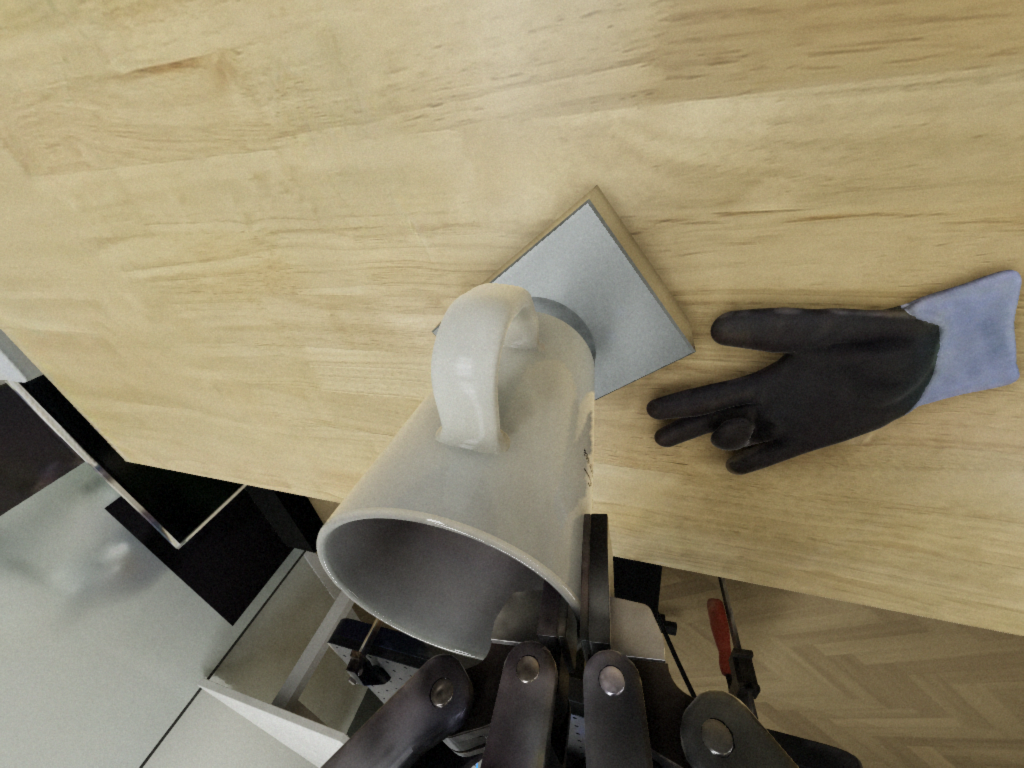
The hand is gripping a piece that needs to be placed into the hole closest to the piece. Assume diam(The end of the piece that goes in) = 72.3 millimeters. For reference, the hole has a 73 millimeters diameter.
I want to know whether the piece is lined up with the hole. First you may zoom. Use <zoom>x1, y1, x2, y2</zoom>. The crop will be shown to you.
<zoom>120, 30, 720, 630</zoom>
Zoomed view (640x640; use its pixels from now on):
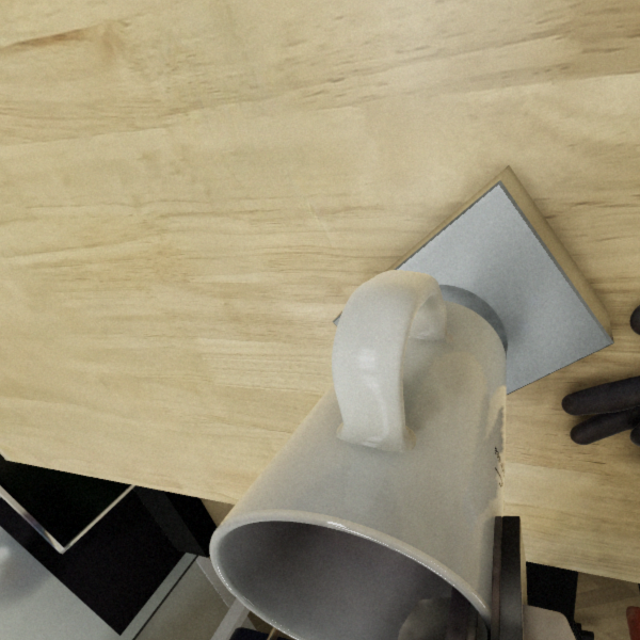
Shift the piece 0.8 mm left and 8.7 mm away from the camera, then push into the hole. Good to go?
Yes. It's already straight, so go ahead.
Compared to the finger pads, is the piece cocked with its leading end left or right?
right
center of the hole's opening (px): [444, 343]
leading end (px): [439, 358]
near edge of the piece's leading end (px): [462, 304]
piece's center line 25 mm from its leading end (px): [428, 387]
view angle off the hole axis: 33 degrees
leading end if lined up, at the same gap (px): [432, 369]
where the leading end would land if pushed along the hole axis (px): [450, 332]
